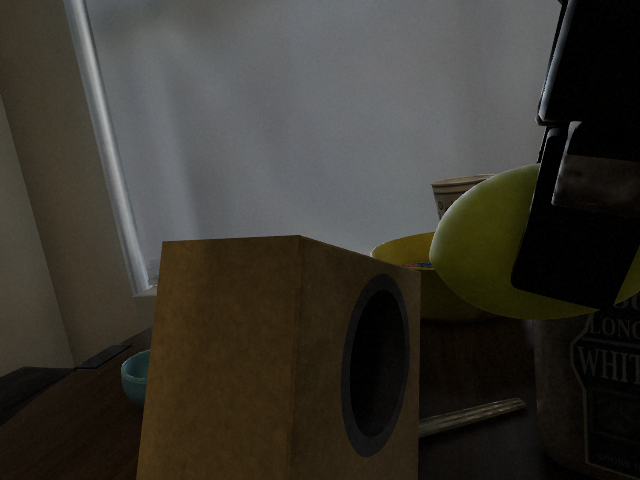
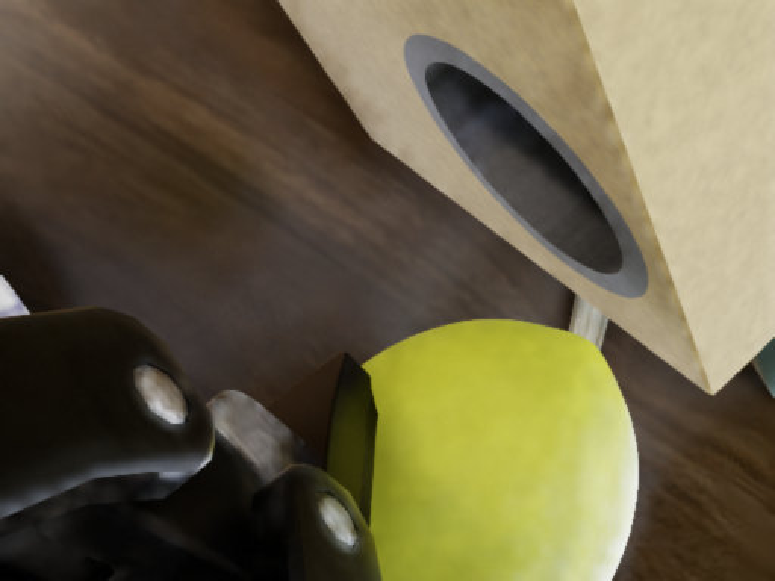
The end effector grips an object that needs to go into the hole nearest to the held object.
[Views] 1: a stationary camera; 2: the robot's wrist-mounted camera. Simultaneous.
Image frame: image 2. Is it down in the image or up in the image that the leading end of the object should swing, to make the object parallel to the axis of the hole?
Down
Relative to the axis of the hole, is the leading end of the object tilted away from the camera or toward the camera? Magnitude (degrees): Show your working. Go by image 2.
If it were straight, the object would be seen about 79° from end-on
It's seen about 73° from end-on
Its tail end leans 79 - 73 = 6° toward the camera, so its leading end points away from the camera
=> 6° away
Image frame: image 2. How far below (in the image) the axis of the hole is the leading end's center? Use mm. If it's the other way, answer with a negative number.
28.3
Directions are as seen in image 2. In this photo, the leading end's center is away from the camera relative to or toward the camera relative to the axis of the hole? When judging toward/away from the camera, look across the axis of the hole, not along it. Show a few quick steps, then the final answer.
Image 2: leading end at (592, 345), hole at (519, 172)
Image 1: leading end at (430, 257), hole at (381, 360)
Let g be the gap along the axis, d the offset away from image 2's camera, and s the offset downward in image 2
s ≈ 28.3 mm
In image 2 it looks 9.2 mm out along the axis: 0.97 g + 0.26 d - 0.02 s = 9.2
In image 1 it looks -34.8 mm across the axis (down is positive): 0.5 d - 0.86 s = -34.8
Solving: g = 15.7 mm, d = -20.9 mm
=> Toward
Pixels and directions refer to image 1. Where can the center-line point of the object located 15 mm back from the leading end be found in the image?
(476, 251)
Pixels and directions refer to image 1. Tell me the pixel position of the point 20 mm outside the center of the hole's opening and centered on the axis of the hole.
(441, 368)
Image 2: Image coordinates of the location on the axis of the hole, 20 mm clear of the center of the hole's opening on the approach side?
(436, 248)
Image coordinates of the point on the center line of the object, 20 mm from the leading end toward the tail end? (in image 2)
(502, 444)
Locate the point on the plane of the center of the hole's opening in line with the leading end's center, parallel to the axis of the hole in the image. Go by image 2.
(669, 273)
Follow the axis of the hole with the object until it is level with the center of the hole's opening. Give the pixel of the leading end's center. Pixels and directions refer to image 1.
(385, 258)
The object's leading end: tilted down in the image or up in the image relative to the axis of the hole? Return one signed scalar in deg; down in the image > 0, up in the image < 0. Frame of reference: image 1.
7
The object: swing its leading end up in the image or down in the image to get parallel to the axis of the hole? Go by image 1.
Up
